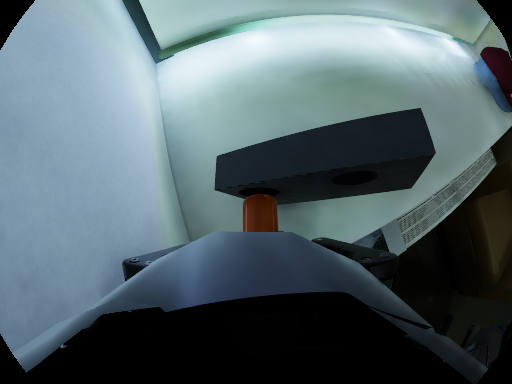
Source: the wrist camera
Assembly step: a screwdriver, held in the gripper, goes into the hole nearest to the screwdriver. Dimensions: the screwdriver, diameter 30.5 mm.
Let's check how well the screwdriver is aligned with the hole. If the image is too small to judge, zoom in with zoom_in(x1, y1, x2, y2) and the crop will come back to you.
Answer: zoom_in(190, 140, 290, 240)
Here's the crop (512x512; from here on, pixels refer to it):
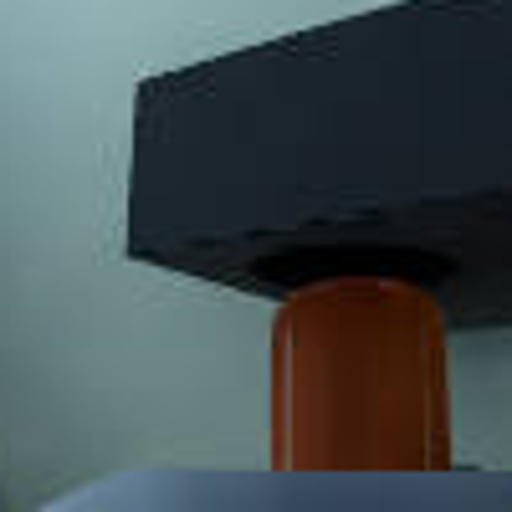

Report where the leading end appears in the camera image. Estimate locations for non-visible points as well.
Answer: (357,303)

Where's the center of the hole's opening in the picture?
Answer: (355,270)

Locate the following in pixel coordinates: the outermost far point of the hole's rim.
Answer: (355,292)

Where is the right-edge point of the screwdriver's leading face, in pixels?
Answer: (435,301)

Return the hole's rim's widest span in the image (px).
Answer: 211 px

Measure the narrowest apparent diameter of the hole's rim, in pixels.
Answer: 49 px

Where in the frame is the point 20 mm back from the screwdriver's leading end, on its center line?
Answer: (359,412)

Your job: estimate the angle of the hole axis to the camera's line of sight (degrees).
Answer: 77°

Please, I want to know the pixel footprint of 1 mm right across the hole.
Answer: 6.0

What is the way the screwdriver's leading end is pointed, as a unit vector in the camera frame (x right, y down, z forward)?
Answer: [-0.01, -0.91, 0.42]

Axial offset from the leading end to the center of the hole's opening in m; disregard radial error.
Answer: 0.0033 m

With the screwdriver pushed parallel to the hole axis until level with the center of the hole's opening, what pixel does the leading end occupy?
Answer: (357,284)

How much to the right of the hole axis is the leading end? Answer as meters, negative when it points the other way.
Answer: 0.0003

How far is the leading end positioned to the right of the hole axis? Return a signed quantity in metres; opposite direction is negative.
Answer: 0.0003

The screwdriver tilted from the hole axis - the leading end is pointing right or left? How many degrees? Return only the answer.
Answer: left, 1°

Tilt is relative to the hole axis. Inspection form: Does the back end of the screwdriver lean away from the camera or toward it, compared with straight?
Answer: The back end leans 11° toward the camera.

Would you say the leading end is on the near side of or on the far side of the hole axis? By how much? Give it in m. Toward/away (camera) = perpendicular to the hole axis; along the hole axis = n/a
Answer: Unclear from this view: probably between 0.0010 m to the far side and 0.0170 m to the far side. I'd look again from closer, or from another side.
